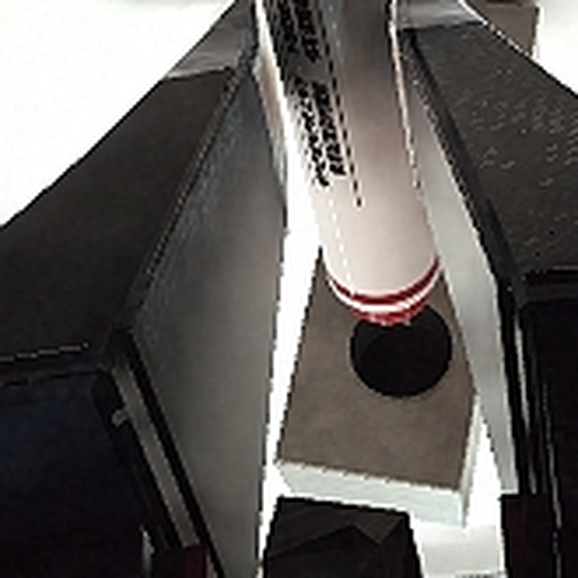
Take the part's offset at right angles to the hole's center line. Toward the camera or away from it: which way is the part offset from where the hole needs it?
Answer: Toward

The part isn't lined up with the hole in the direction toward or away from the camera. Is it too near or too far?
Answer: Too near

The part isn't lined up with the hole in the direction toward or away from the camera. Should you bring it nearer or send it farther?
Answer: Farther

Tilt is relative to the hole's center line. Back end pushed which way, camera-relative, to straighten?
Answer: Toward the camera.
